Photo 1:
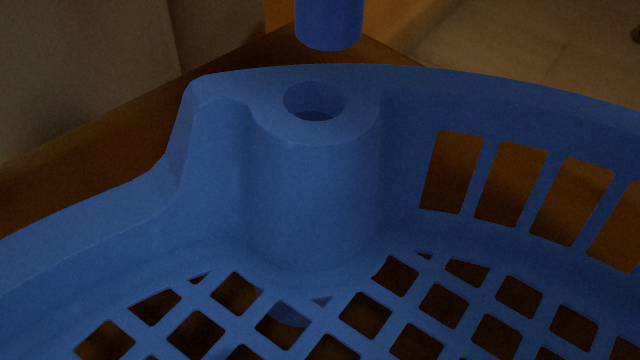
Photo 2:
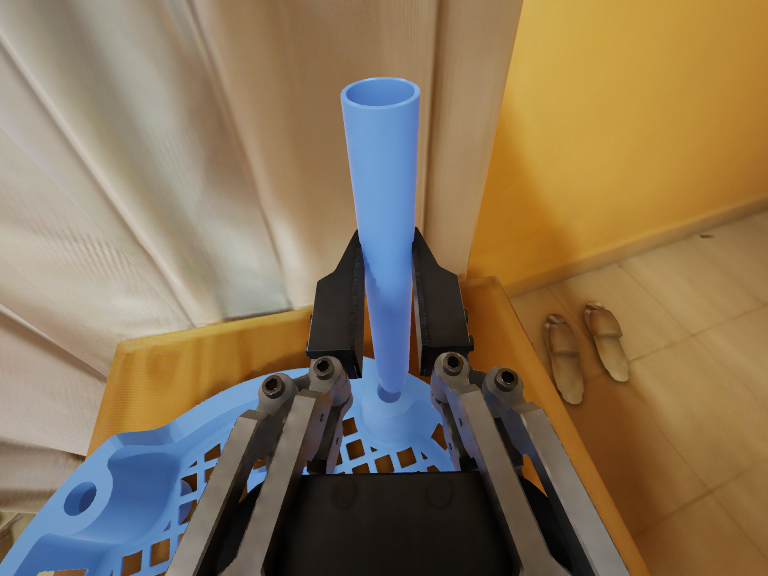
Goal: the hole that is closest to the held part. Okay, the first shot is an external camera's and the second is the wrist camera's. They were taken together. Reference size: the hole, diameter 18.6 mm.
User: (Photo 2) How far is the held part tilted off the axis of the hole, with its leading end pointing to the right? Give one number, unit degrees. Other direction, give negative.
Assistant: 0
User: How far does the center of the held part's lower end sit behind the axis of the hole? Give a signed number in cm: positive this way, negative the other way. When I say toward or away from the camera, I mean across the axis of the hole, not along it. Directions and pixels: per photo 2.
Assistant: -0.06
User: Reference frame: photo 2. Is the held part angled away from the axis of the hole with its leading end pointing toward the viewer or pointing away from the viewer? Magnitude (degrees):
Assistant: Toward, 4°
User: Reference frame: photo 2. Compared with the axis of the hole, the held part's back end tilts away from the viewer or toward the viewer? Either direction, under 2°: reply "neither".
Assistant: Away
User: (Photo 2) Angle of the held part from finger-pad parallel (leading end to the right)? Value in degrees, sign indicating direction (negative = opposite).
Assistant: -1
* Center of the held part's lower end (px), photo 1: (328, 35)
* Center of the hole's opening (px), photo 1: (314, 100)
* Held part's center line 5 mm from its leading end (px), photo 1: (328, 18)
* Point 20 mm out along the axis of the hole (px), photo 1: (318, 41)
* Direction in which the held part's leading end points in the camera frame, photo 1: [-0.02, 0.71, 0.70]
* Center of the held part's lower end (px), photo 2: (393, 380)
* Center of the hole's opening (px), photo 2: (389, 390)
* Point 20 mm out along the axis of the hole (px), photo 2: (389, 380)
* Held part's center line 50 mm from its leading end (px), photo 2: (391, 344)
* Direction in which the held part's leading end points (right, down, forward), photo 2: [0.04, 0.64, 0.77]
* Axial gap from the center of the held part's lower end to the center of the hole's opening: 2.13 cm
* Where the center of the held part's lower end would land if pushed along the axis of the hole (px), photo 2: (393, 390)
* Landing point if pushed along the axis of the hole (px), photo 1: (323, 98)
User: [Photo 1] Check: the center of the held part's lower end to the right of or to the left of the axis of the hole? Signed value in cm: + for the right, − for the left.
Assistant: 0.25
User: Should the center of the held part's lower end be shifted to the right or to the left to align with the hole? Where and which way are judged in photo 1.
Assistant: Left
